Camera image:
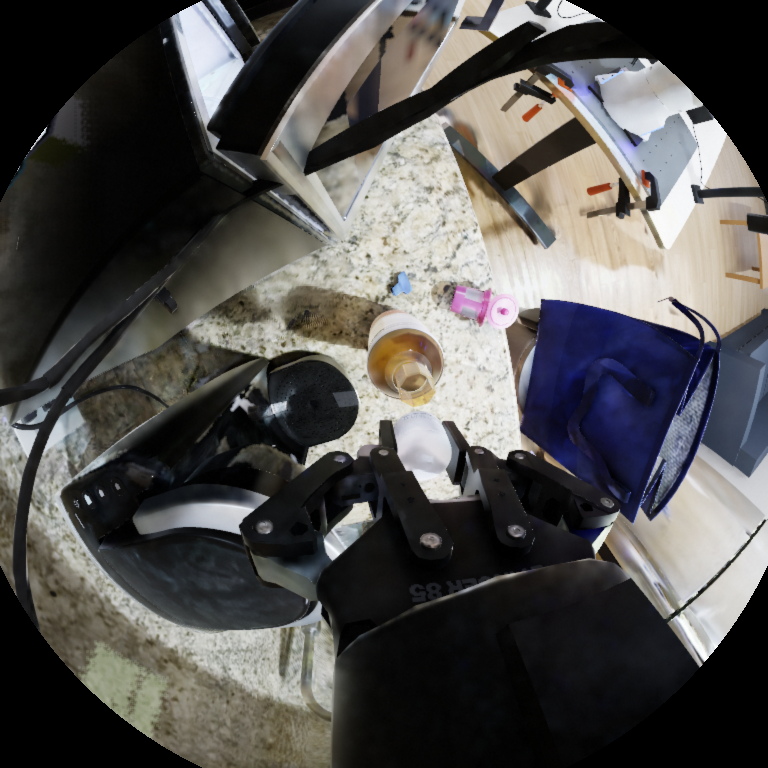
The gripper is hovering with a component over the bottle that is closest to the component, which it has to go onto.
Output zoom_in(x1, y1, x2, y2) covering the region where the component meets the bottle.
zoom_in(320, 300, 480, 460)
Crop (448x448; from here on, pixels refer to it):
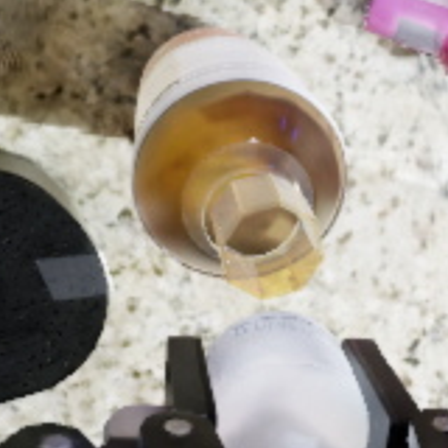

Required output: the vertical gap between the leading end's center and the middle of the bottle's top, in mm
34.9

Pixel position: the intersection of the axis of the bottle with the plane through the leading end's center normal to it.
[295, 317]

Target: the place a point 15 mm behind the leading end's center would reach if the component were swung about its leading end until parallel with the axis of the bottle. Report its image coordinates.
[284, 421]

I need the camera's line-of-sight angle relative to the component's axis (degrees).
26

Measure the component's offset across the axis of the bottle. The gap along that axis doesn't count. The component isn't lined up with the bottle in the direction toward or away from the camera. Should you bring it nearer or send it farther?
Nearer

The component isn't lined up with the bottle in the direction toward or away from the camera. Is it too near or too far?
Too far

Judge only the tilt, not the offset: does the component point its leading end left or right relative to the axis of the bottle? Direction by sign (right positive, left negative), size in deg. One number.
1

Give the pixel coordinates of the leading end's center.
[274, 380]

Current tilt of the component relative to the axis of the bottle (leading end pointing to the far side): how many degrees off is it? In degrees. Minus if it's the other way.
6

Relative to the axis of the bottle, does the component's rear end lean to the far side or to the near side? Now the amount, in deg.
6° to the near side

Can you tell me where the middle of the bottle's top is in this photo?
[271, 251]

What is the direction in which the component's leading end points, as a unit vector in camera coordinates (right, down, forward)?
[0.02, -0.26, 0.96]

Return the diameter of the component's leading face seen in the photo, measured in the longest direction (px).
148

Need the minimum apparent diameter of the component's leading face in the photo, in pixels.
134
